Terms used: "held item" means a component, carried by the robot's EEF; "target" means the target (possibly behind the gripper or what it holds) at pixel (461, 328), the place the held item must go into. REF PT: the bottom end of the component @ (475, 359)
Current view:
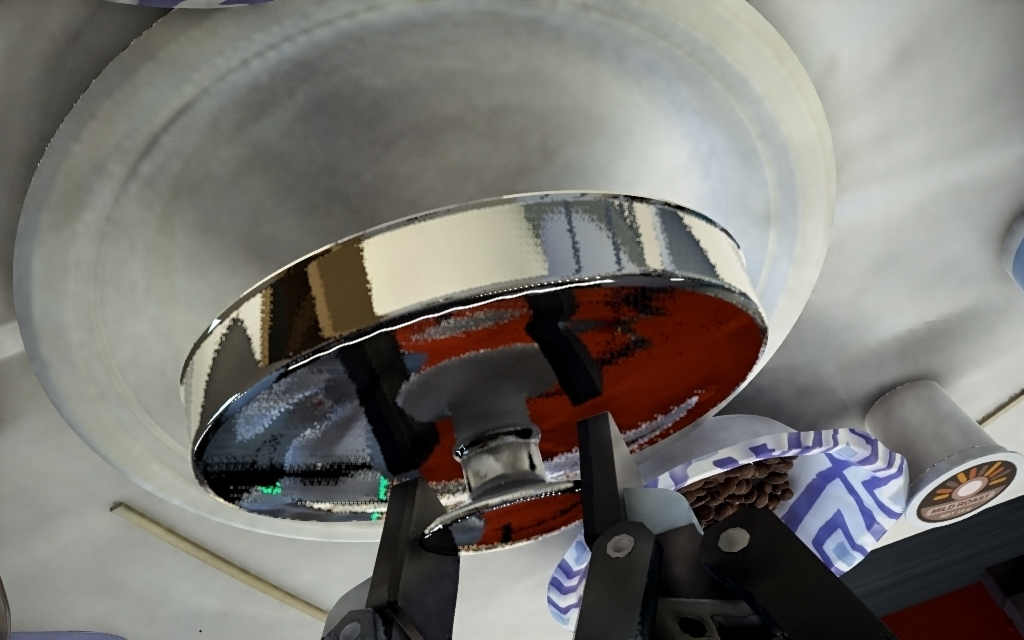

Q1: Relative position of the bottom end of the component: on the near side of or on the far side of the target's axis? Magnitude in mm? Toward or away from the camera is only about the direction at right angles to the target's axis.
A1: 27.7 mm to the near side
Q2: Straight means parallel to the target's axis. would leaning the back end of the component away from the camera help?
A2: no
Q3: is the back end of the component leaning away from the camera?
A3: yes
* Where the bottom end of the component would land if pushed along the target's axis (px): (446, 257)
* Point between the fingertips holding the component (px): (518, 474)
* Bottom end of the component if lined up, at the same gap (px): (490, 430)
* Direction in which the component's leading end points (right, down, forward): [-0.24, -0.87, 0.43]
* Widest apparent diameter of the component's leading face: 578 px
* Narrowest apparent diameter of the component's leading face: 242 px
